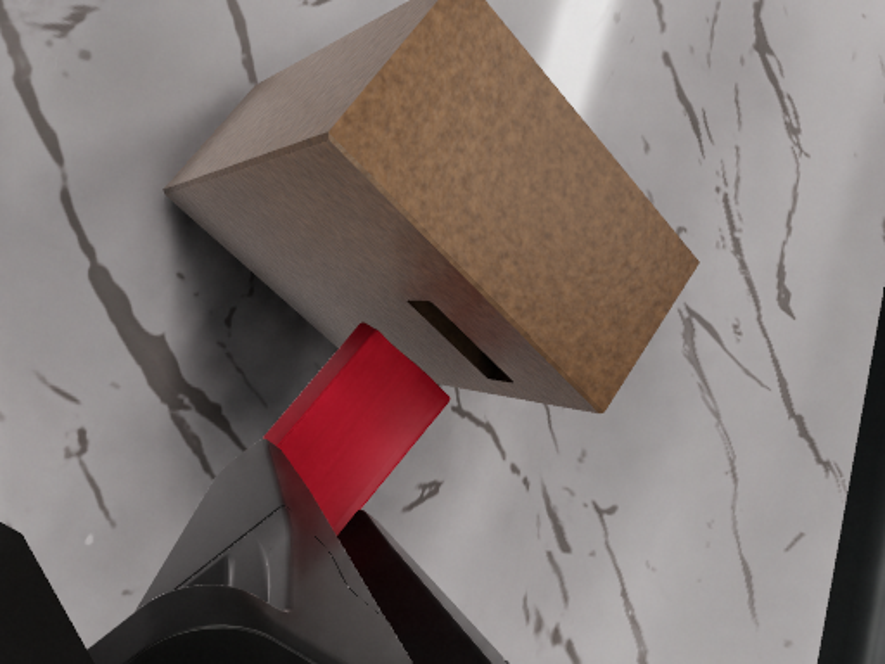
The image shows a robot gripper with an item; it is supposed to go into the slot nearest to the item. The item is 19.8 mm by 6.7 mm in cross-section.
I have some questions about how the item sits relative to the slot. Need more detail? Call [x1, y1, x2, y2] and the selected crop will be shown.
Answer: [260, 210, 640, 590]
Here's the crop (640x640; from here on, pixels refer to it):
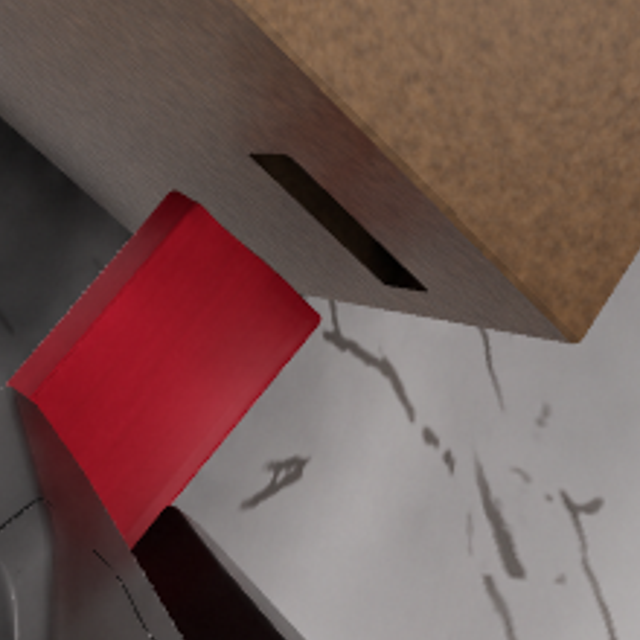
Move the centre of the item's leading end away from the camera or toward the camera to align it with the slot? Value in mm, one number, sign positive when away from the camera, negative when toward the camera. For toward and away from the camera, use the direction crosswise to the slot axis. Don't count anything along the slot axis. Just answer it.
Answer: -5
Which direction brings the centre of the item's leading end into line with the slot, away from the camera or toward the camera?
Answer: toward
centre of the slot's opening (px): (339, 223)
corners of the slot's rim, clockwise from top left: (246, 152), (288, 154), (431, 293), (384, 285)
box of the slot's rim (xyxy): [246, 152, 431, 293]
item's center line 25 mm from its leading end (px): (88, 446)
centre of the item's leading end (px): (251, 252)
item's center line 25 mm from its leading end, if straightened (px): (102, 456)
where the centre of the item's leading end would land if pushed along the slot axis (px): (287, 202)
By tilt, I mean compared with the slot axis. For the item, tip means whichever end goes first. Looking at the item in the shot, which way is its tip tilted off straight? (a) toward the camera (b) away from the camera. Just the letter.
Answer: a
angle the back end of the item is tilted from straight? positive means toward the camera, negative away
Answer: -10°
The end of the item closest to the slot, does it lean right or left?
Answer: It leans right.
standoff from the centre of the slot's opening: 6 mm
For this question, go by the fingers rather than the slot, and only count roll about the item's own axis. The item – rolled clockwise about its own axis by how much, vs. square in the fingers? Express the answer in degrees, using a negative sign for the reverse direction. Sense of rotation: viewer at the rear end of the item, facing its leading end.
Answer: -2
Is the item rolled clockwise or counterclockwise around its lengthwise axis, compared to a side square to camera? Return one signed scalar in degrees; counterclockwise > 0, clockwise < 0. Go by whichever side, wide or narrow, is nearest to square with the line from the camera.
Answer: -29
